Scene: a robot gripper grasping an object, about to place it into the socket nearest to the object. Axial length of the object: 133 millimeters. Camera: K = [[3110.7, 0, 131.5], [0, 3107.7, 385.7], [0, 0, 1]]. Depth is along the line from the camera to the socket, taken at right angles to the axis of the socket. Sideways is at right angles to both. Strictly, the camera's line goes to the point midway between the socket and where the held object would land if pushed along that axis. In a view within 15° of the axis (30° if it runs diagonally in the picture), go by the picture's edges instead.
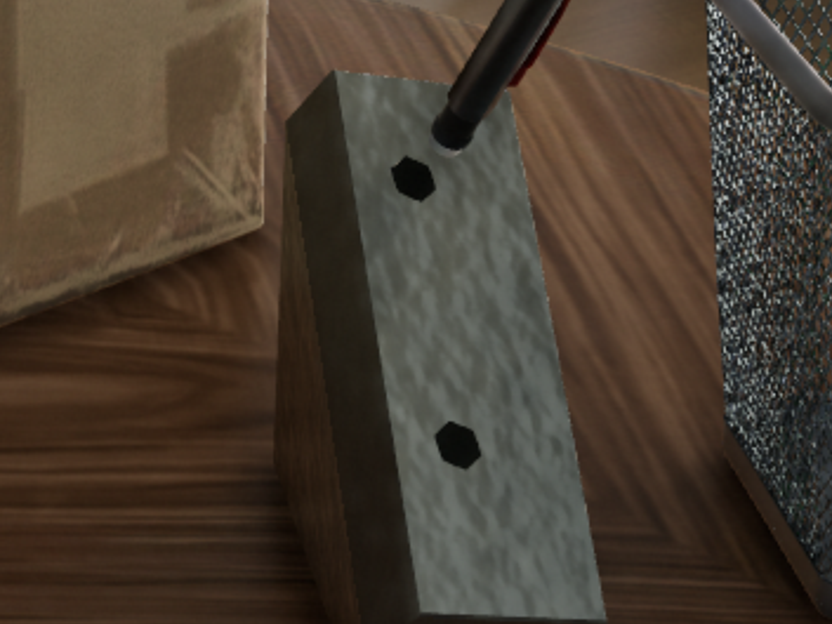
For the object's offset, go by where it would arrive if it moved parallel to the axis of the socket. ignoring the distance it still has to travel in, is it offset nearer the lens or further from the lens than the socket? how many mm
further from the lens, 1.6 mm

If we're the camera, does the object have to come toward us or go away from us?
toward us

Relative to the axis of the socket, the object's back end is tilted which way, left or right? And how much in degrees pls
9 degrees left

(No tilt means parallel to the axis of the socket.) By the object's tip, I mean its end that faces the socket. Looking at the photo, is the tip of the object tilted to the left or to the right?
To the right.

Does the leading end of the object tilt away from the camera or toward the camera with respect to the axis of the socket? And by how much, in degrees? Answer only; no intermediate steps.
3 degrees toward

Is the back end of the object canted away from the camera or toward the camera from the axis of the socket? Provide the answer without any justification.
away
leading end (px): (443, 144)
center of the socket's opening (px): (413, 179)
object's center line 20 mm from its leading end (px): (486, 75)
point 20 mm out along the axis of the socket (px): (465, 127)
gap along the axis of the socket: 10.9 mm
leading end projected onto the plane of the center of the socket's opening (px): (415, 172)
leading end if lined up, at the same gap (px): (441, 151)
